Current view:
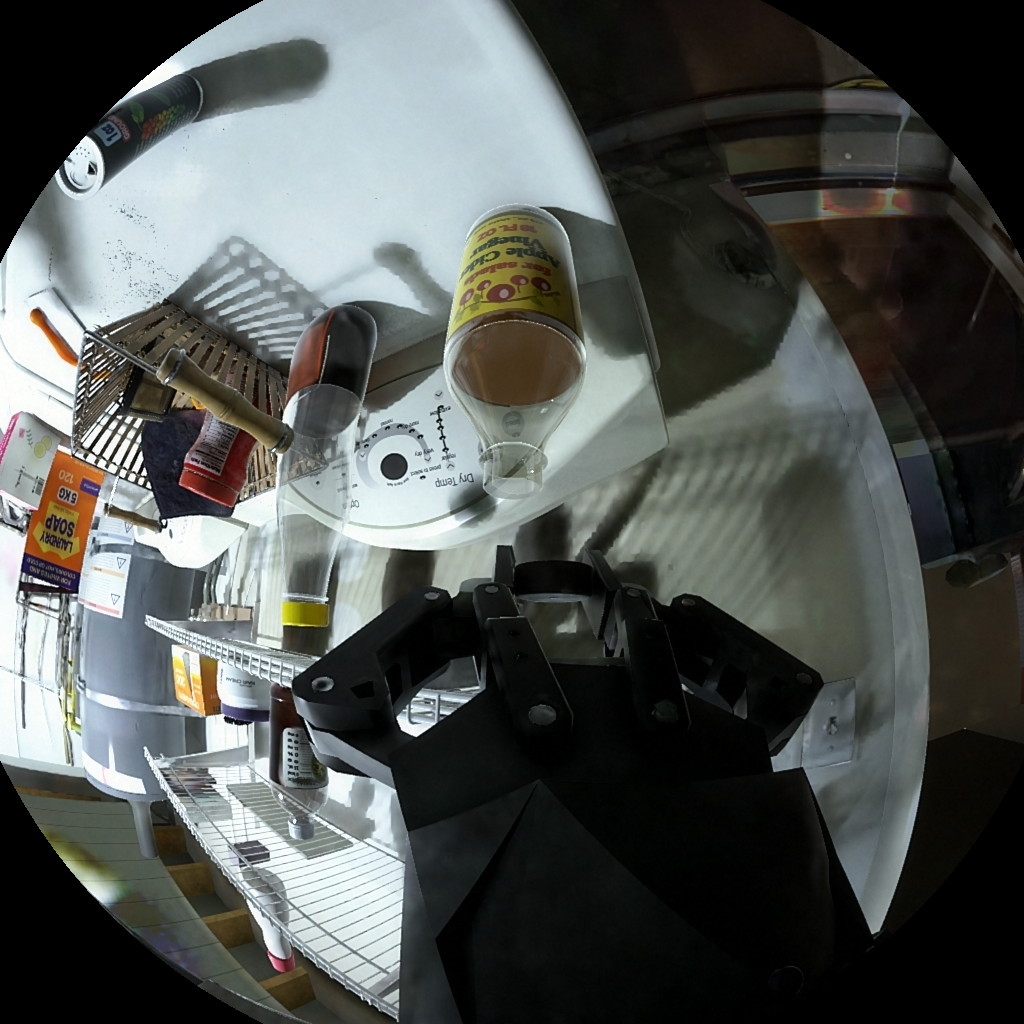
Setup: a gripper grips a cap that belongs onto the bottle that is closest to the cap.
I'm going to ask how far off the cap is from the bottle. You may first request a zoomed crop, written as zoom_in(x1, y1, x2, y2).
zoom_in(460, 420, 700, 660)
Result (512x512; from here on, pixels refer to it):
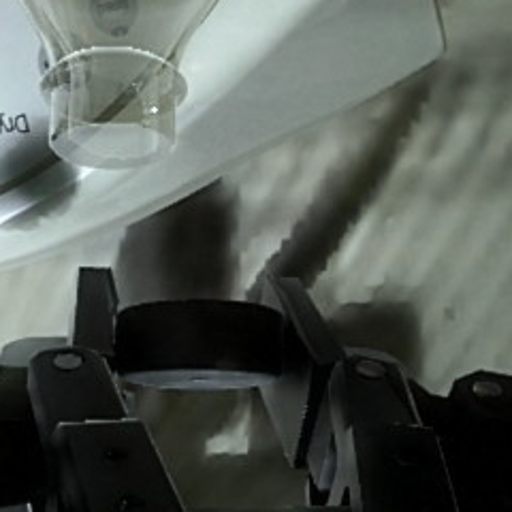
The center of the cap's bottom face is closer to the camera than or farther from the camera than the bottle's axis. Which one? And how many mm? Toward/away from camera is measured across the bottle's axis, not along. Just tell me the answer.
Farther, 1 mm
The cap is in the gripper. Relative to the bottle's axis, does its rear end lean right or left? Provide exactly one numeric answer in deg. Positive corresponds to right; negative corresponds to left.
-1
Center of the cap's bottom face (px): (199, 316)
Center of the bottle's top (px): (112, 148)
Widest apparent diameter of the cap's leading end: 166 px
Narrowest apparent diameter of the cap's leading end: 34 px
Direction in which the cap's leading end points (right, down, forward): [0.04, -0.94, 0.34]
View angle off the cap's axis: 78°
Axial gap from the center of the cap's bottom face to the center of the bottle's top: 33 mm
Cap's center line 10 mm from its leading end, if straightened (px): (200, 371)
